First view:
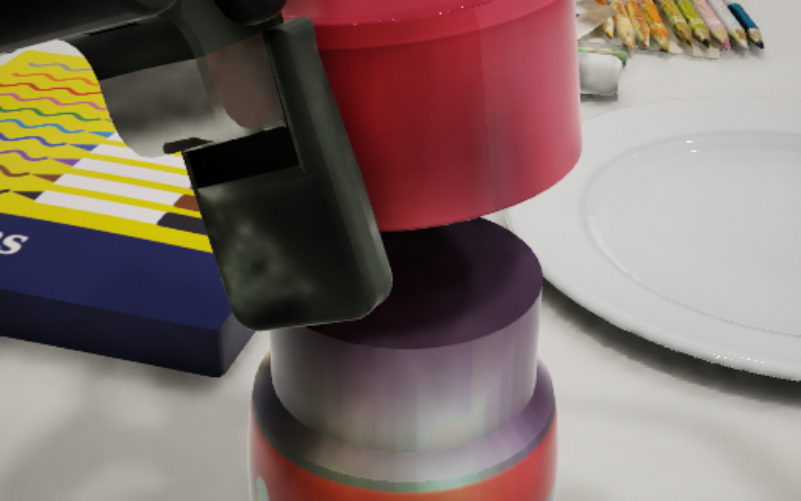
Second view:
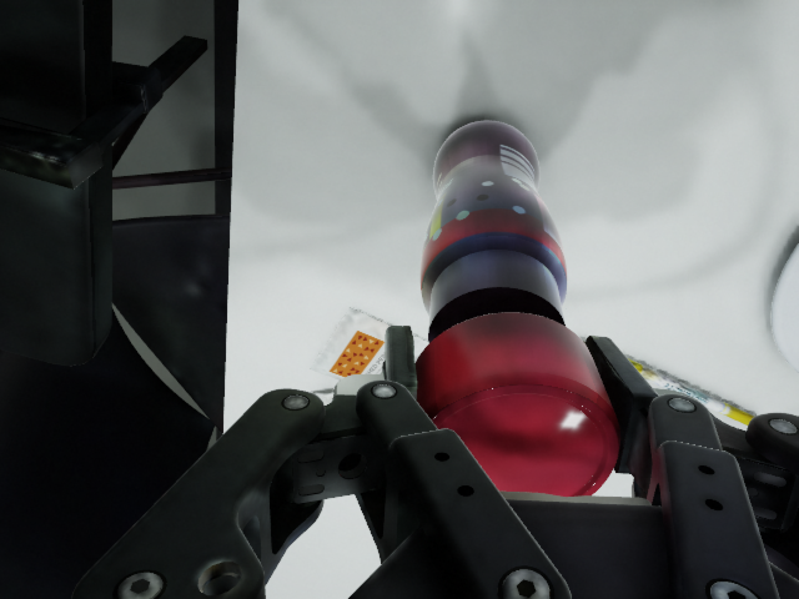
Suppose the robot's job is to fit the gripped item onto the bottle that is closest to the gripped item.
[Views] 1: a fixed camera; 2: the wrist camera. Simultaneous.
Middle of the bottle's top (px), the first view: (405, 268)
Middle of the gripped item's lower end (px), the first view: (406, 158)
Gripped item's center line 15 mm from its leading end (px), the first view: (394, 58)
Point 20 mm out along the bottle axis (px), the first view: (406, 148)
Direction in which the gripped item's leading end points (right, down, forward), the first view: [0.11, 0.90, 0.42]
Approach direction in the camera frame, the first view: [-0.01, 0.87, 0.50]
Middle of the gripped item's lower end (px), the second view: (500, 386)
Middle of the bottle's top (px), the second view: (496, 340)
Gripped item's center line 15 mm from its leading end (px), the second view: (506, 424)
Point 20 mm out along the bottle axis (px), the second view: (500, 390)
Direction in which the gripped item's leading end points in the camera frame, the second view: [0.04, -0.54, 0.84]
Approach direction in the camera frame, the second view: [0.07, -0.65, 0.75]
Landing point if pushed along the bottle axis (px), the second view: (496, 339)
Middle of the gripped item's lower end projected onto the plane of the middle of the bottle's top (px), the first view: (404, 268)
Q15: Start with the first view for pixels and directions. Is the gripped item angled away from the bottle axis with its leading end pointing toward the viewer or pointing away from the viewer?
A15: Toward
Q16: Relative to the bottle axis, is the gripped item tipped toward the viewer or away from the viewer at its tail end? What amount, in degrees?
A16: 5° away
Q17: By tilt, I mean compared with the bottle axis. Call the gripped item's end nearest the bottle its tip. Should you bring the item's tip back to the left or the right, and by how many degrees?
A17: The left, 7°
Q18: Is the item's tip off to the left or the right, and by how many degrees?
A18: The right, 7°
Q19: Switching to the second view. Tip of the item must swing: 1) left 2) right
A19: 2
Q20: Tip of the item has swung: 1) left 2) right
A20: 1
